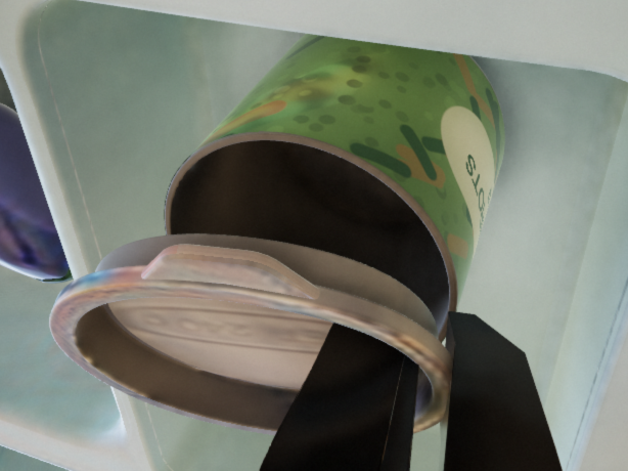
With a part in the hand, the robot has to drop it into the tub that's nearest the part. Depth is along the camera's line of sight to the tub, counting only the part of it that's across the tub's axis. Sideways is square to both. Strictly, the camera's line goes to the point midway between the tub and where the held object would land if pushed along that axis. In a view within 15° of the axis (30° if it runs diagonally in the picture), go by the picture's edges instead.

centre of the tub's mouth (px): [302, 269]
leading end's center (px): [265, 320]
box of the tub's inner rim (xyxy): [170, 141, 448, 372]
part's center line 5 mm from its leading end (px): [259, 348]
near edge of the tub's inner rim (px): [362, 167]
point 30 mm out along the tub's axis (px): [235, 384]
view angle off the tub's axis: 48°
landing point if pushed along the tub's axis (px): [313, 239]

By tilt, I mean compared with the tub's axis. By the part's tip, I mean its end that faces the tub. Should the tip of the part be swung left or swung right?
It should be swung right.

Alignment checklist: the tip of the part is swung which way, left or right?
left

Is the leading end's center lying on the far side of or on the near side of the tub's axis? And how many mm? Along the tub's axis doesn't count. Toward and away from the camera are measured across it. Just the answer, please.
near side, 9.1 mm

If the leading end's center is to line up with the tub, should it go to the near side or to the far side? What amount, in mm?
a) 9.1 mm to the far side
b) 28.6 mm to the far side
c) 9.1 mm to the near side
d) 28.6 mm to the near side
a

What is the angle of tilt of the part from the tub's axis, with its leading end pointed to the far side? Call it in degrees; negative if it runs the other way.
-12

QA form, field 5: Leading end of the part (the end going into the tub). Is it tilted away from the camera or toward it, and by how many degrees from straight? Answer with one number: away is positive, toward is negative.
-12°
